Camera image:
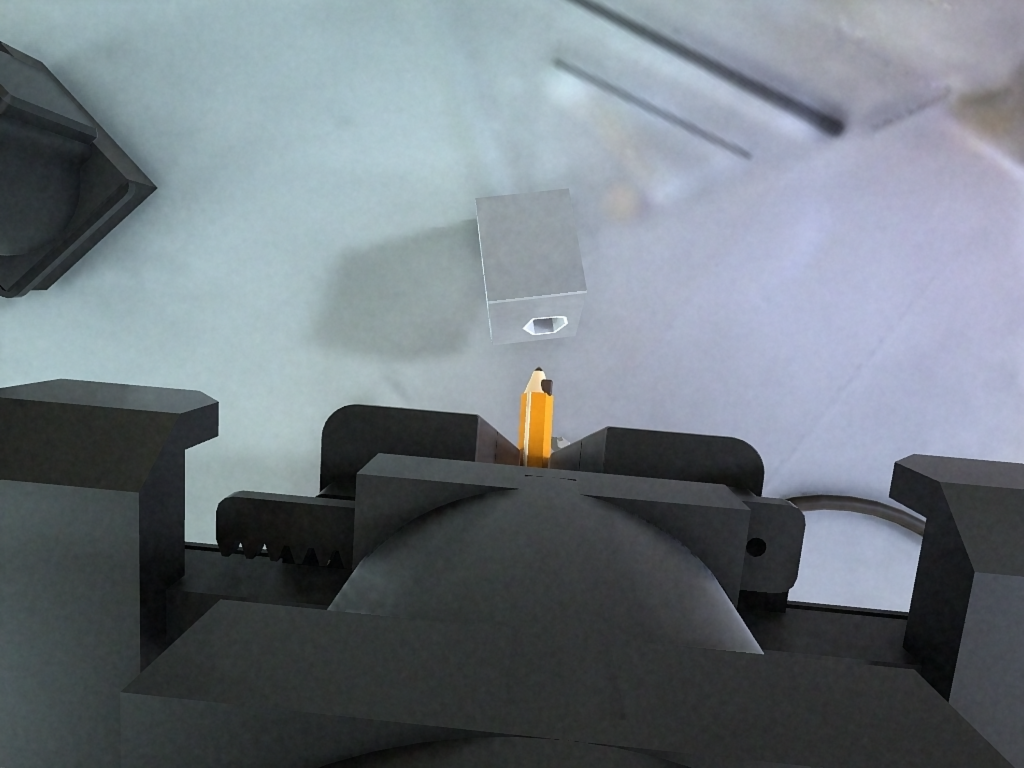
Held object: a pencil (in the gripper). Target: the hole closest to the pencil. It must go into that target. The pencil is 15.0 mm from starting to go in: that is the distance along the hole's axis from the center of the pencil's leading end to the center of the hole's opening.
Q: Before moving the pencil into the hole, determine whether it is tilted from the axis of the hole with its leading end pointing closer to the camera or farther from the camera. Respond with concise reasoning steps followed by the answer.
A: If it were straight, the pencil would be seen about 71° from end-on
It's seen about 75° from end-on
Its back end leans 75 - 71 = 4° farther from the camera, so its leading end points closer to the camera
Answer: closer
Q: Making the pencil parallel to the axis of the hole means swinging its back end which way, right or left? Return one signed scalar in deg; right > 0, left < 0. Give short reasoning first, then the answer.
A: Leading end at (539, 364)
30 mm back along its center line: (533, 458)
If it were straight, that would be at (552, 457)
The difference has a component of 19.1 px left
At about 3.29 px/mm, that's 19.1 / 3.29 = 5.8 mm
Its back end leans asin(5.8 / 30) = 11° that way, so its leading end points right
Answer: 11
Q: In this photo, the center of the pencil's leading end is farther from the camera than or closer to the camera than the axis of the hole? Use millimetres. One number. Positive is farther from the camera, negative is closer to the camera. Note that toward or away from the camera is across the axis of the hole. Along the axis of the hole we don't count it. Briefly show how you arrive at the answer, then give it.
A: Leading end at (539, 364), hole at (545, 325)
Gap along the axis ≈ 15.0 mm
Pushed straight in, it lands at (533, 321)
Its miss has a component of 6.0 px closer to the camera
Scale that way ≈ 1.21 px/mm
Offset = 6.0 / 1.21 = 5.0 mm
Answer: -5.0
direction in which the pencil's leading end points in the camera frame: [0.07, -0.97, 0.22]
